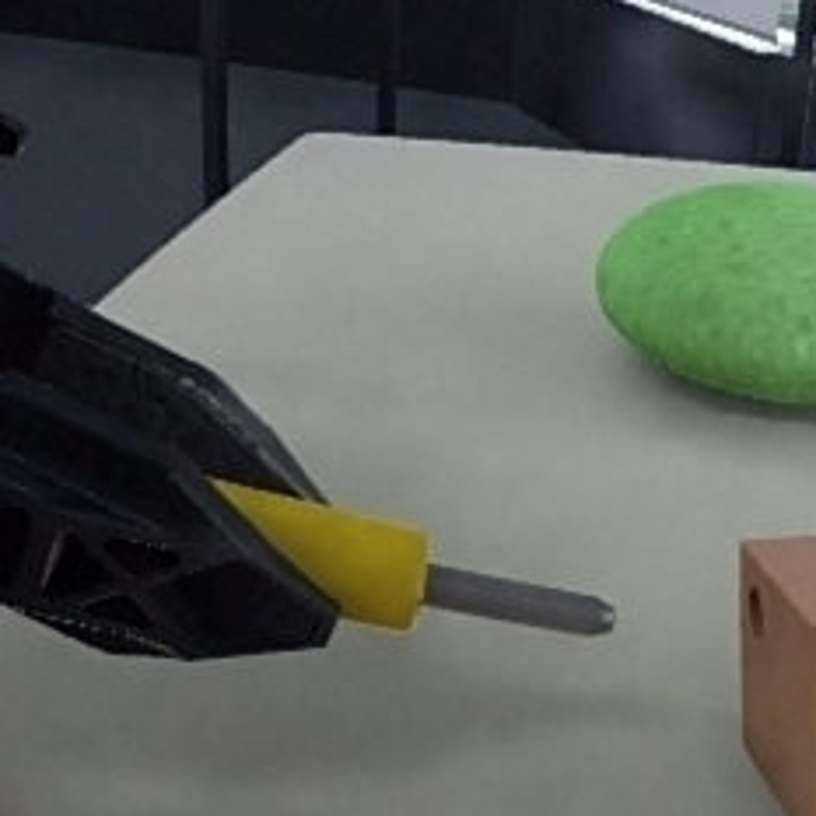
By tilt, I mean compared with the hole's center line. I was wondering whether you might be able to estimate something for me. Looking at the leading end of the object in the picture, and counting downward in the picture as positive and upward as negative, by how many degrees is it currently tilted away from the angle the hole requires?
+14°
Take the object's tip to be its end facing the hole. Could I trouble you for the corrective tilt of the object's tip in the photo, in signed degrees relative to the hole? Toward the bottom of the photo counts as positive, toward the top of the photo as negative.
-14°
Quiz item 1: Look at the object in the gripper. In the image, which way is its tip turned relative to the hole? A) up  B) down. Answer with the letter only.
B
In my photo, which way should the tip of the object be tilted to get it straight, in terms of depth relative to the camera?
Toward the camera
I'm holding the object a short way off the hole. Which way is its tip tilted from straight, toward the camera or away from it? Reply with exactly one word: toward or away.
away
